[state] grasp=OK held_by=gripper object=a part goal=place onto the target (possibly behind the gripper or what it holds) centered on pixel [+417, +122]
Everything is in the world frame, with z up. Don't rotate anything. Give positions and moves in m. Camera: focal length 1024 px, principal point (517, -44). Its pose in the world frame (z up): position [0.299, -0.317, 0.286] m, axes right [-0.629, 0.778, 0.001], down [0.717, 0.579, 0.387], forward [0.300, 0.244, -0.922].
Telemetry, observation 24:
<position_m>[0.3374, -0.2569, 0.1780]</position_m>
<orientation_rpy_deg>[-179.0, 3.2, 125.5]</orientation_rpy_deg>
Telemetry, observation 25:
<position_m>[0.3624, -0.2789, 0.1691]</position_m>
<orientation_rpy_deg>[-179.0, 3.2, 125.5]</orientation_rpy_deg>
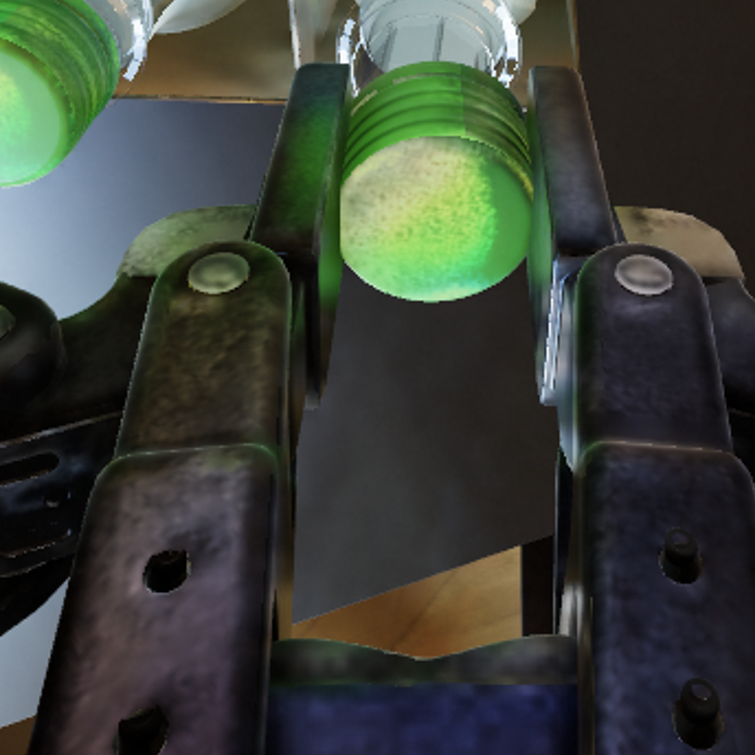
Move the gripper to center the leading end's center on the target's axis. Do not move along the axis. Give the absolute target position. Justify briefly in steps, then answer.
Now at [0.3624, -0.2789, 0.1691]
Move by [0.0018, -0.0020, 0.0000]
x: 0.3624 + 0.0018 = 0.3642
y: -0.2789 - 0.0020 = -0.2809
z: 0.1691 + 0.0000 = 0.1691
Final answer: [0.3642, -0.2809, 0.1691]
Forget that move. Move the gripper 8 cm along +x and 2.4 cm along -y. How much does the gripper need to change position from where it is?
[0.0800, -0.0240, 0.0000]
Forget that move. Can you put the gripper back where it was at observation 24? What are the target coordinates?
[0.3374, -0.2569, 0.1780]
